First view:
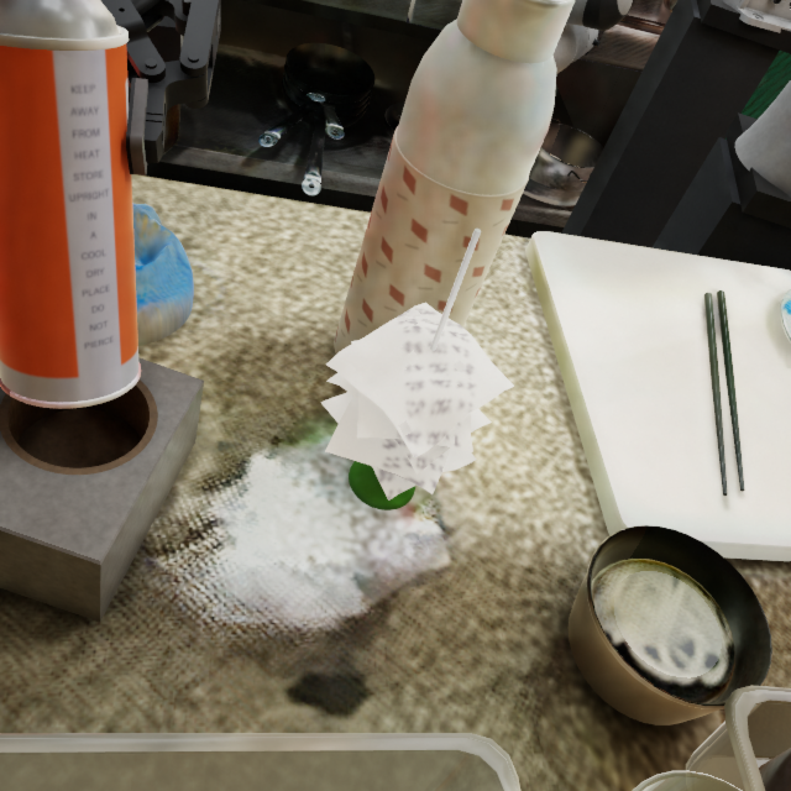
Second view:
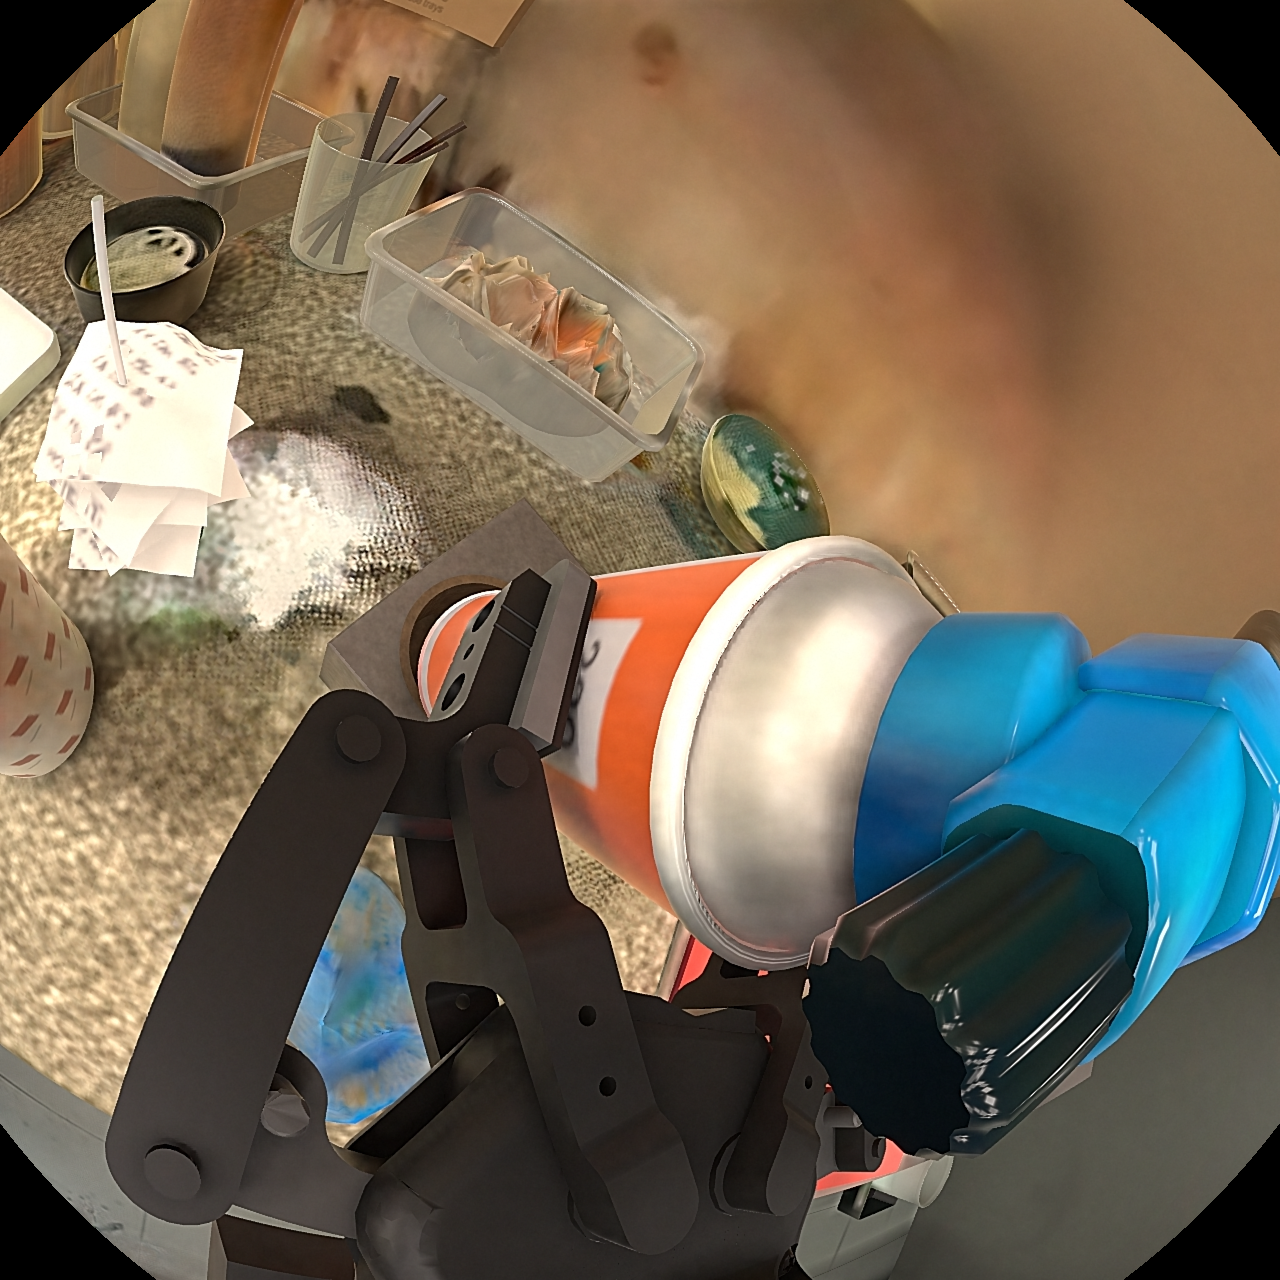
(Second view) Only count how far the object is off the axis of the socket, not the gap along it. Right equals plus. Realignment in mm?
-1 mm

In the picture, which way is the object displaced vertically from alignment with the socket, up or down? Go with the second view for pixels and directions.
Down

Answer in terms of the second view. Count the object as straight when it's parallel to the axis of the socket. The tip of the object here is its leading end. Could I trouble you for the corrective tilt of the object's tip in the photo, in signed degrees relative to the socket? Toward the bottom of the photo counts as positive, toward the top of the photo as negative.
+19°

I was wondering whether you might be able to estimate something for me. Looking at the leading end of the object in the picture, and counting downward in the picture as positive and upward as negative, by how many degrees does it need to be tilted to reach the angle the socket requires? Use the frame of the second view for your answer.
+19°
